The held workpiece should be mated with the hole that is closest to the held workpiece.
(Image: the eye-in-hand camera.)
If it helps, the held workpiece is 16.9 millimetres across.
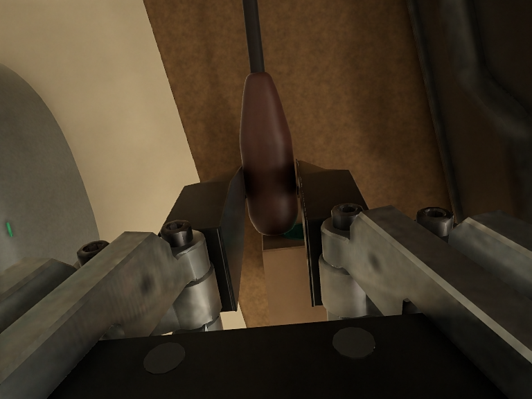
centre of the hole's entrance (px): (315, 229)
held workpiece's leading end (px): (275, 231)
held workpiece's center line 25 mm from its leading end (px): (267, 158)
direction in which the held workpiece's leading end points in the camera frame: [0.11, 0.97, 0.24]
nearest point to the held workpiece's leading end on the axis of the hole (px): (315, 228)
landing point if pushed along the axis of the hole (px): (275, 232)
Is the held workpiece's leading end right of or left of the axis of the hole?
left
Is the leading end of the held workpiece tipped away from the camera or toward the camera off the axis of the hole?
away
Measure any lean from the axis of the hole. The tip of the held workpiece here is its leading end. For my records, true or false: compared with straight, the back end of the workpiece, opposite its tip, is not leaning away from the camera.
True
